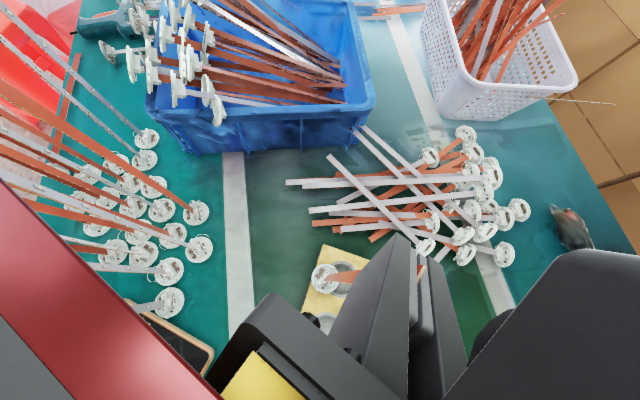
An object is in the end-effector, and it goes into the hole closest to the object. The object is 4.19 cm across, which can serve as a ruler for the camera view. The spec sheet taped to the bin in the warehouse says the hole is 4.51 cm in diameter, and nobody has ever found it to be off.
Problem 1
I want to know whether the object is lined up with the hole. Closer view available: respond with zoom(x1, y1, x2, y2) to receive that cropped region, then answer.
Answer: zoom(300, 220, 410, 330)
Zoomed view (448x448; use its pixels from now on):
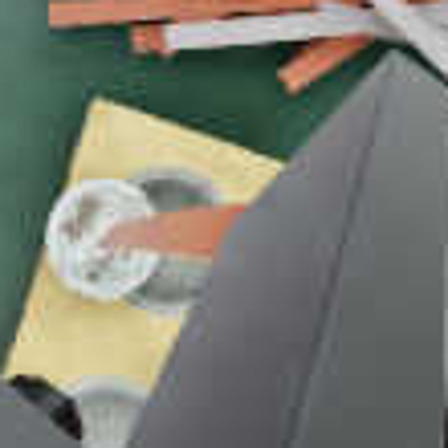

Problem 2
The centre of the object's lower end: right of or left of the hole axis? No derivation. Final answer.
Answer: Left

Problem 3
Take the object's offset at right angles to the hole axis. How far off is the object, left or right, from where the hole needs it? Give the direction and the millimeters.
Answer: 25.0 mm left

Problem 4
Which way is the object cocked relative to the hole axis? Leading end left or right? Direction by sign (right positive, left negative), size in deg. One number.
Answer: 1.0
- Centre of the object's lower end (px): (103, 237)
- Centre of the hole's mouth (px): (168, 239)
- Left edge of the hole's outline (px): (107, 239)
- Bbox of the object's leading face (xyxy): [46, 178, 159, 298]
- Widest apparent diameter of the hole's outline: 129 px
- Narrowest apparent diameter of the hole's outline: 118 px
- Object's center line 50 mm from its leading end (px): (115, 238)
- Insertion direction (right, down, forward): [-0.08, 0.32, 0.94]
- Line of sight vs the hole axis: 9.5°
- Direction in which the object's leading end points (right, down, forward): [-0.06, 0.32, 0.95]

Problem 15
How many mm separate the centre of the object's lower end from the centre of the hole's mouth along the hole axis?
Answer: Hard to tell when looking along the axis: roughly 0 to 17 mm. A look from the side would settle it.
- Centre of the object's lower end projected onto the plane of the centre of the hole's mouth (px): (102, 237)
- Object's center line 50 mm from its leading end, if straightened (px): (118, 237)
